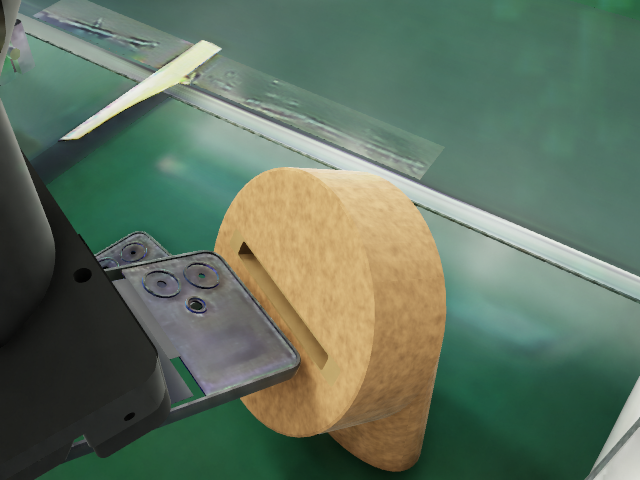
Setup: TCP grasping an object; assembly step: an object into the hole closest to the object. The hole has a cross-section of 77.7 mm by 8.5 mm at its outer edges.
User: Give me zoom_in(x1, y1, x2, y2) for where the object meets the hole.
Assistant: zoom_in(130, 170, 380, 420)
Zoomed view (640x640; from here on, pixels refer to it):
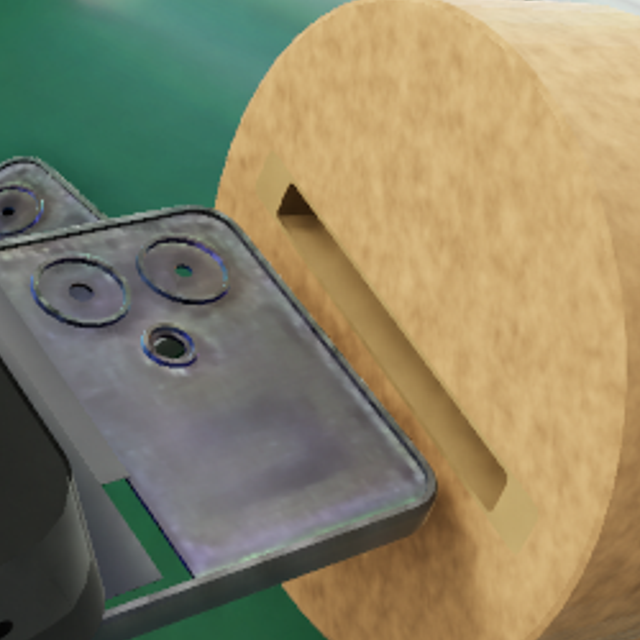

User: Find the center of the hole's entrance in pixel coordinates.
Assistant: (383, 336)

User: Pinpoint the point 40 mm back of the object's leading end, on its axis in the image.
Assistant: (130, 407)

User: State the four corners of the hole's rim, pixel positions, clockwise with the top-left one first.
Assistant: (290, 179), (510, 478), (490, 515), (275, 215)

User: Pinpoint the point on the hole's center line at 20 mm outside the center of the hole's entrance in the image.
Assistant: (288, 345)

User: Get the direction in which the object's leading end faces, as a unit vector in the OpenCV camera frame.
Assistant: [0.74, -0.17, 0.65]

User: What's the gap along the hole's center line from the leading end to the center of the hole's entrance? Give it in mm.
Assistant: 6.0 mm

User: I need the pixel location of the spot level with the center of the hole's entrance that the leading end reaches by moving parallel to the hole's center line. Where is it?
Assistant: (354, 348)

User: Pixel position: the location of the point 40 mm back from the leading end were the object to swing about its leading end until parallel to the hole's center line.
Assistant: (124, 369)

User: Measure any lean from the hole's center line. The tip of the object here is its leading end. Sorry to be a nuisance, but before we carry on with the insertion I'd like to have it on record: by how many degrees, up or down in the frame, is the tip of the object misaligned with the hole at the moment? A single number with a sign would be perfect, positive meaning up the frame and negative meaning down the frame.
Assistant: +9°

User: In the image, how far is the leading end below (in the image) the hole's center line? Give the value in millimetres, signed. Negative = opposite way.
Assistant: 1.5

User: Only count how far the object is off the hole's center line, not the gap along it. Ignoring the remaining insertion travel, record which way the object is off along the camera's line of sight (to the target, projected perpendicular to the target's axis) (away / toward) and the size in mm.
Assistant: Away, 8.9 mm

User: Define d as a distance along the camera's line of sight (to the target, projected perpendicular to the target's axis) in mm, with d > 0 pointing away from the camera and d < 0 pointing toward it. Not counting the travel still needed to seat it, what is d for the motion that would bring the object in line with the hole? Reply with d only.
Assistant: -8.9

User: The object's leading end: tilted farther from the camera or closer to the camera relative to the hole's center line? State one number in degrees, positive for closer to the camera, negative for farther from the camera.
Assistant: 0

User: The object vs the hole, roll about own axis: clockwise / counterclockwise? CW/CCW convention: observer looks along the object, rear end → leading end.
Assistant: Clockwise

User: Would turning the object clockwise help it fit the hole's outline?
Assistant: No.
